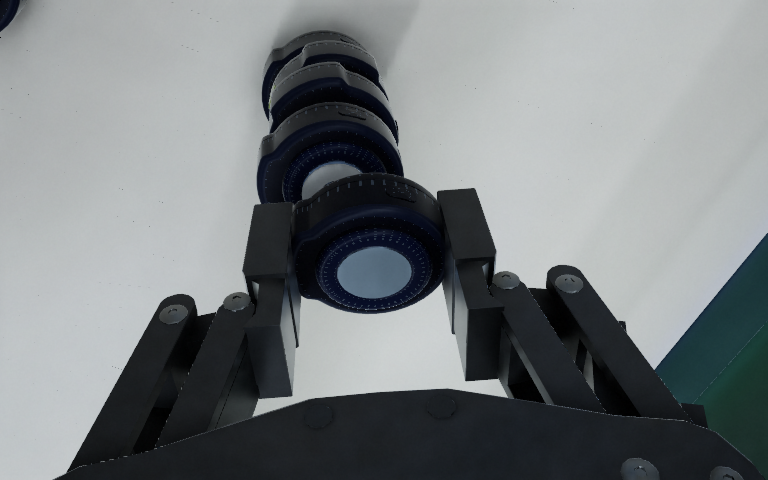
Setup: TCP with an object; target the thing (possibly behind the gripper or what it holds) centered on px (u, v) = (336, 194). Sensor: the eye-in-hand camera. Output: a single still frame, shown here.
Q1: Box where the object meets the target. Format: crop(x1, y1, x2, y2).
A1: crop(230, 70, 450, 290)
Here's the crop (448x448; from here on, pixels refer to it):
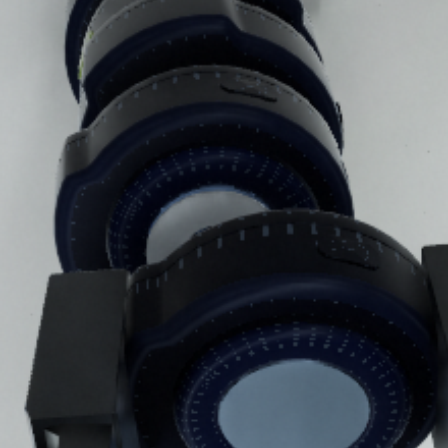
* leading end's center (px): x=277, y=324
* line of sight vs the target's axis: 32 deg
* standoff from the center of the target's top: 10.0 mm
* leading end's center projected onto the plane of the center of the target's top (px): x=268, y=269
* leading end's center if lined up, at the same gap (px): x=223, y=309
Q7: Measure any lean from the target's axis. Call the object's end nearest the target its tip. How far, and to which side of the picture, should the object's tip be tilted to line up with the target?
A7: 3° to the left
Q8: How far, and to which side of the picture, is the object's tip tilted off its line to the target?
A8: 3° to the right
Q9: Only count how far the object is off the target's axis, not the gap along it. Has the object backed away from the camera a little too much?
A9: Yes
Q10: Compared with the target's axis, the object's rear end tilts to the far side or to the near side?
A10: far side
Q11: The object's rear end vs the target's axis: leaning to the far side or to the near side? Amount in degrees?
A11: 9 deg to the far side
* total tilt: 9 deg
